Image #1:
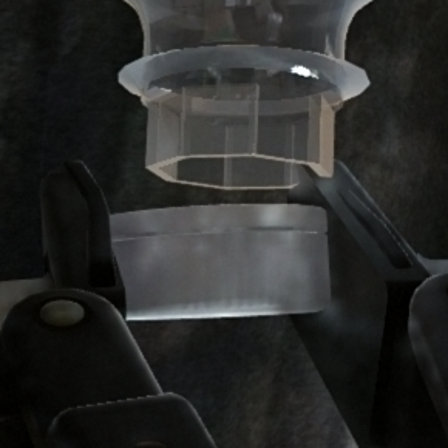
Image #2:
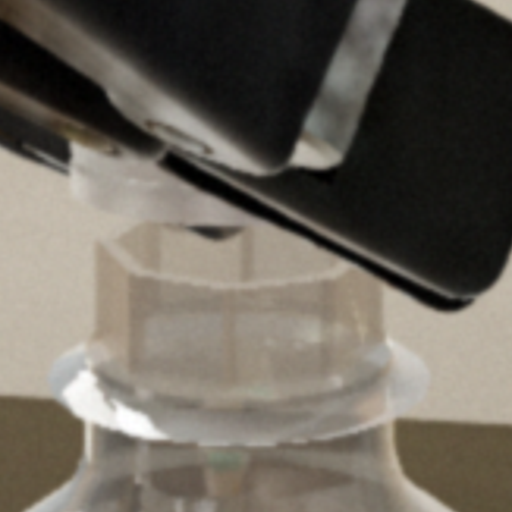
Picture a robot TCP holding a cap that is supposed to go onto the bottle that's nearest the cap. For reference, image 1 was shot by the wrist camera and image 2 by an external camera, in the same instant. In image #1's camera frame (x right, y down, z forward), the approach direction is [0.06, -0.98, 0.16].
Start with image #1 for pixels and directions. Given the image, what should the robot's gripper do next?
Swing the cap's back end 5° left and 4° to the near side, pivoting on its leading end. Shift the cap 3.8 mm right and 3.1 mm to the far side. Then guide it straight on.
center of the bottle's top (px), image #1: (239, 173)
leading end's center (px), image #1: (206, 216)
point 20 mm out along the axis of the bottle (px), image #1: (234, 332)
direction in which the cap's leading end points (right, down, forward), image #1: [-0.04, -0.99, 0.10]
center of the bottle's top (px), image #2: (238, 241)
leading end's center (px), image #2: (248, 189)
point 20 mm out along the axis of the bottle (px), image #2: (238, 7)
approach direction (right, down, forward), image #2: [0.00, 0.96, 0.29]
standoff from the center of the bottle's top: 6.2 mm
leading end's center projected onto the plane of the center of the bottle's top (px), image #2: (248, 261)
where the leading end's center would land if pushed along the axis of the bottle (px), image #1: (208, 167)
